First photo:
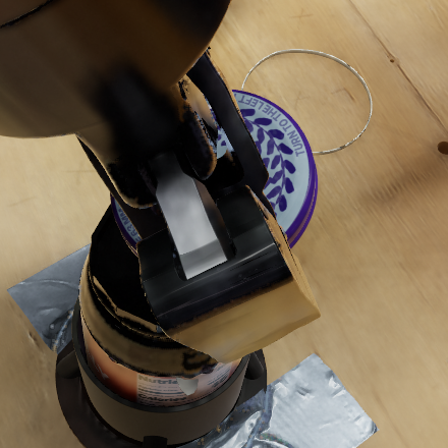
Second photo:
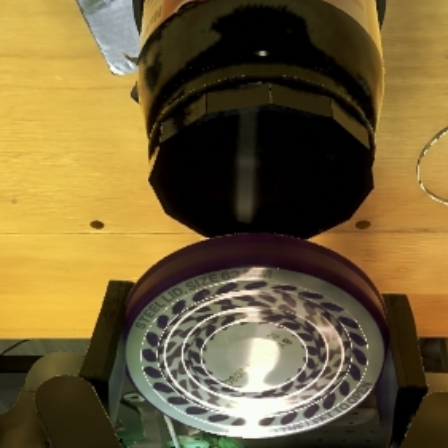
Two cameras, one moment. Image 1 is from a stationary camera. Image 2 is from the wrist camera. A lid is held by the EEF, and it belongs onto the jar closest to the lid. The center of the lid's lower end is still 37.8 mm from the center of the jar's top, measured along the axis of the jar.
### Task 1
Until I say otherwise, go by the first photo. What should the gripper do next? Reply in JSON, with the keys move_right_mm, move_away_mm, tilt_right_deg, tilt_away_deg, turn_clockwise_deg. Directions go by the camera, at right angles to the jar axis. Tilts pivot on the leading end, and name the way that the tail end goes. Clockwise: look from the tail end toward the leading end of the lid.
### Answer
{"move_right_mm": -11.7, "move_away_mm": -4.1, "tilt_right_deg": 13, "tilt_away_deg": 8, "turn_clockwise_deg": 0}
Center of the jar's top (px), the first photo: [171, 249]
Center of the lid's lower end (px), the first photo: [213, 188]
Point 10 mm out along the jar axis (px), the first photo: [172, 236]
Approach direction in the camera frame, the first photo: [0.01, 0.49, 0.87]
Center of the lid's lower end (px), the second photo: [254, 333]
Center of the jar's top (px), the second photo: [262, 184]
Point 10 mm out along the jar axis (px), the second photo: [262, 214]
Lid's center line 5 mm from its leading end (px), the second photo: [254, 348]
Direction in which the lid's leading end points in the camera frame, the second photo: [0.01, -0.65, 0.76]
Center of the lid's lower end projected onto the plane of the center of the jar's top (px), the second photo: [253, 211]
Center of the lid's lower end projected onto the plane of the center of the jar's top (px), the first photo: [204, 243]
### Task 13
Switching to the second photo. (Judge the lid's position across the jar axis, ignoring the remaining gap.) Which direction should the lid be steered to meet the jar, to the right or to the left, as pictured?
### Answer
It should be steered to the right.
